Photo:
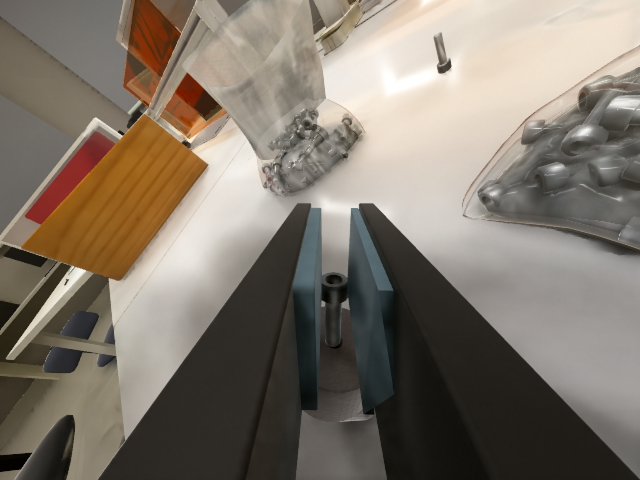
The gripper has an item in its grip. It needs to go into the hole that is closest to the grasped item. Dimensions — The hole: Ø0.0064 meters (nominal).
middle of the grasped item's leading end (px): [332, 341]
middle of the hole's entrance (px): [334, 340]
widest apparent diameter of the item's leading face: 15 px
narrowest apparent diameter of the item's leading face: 12 px
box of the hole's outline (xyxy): [325, 333, 342, 348]
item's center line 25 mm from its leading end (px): [333, 282]
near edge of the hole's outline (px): [333, 348]
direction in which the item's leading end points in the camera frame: [0.01, 0.92, 0.39]
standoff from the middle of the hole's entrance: 2.6 mm
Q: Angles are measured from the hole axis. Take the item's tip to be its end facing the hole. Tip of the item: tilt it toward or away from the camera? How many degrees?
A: Away, 6.1°
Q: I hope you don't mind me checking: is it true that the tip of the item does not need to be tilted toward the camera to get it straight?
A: Yes
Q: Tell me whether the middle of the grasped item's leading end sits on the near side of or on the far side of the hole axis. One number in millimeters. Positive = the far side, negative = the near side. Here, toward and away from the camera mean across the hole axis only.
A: -2.2
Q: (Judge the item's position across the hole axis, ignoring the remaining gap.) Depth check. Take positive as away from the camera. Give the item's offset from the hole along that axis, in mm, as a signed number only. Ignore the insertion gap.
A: -2.2
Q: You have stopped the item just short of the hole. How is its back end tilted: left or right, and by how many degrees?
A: Left, 5.4°
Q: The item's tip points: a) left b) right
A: b
